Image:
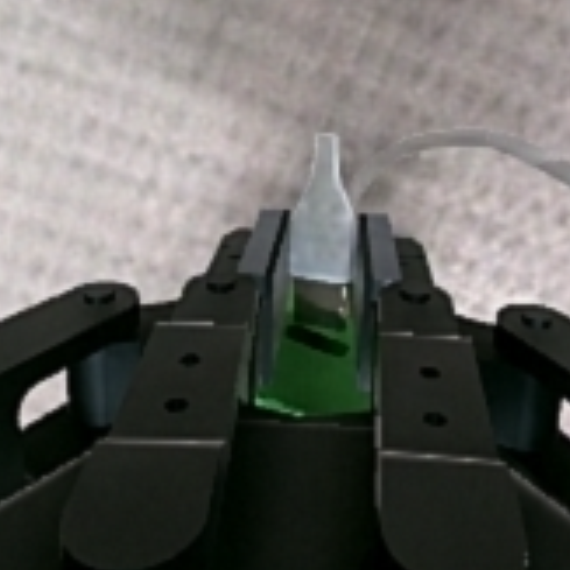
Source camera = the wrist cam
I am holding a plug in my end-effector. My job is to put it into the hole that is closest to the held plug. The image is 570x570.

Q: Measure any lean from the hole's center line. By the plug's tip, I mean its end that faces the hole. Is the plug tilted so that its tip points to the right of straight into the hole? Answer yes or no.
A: yes

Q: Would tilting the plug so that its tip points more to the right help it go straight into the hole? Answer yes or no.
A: no

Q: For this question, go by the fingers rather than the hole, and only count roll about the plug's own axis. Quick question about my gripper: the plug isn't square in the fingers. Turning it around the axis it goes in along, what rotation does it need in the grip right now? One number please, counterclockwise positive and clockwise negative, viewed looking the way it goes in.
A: 18°

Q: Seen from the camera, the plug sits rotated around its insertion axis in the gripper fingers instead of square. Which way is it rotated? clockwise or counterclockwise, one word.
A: clockwise

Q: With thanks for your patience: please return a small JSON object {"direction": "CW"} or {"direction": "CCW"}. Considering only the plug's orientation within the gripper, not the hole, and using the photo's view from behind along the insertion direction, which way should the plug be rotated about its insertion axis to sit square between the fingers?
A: {"direction": "CCW"}
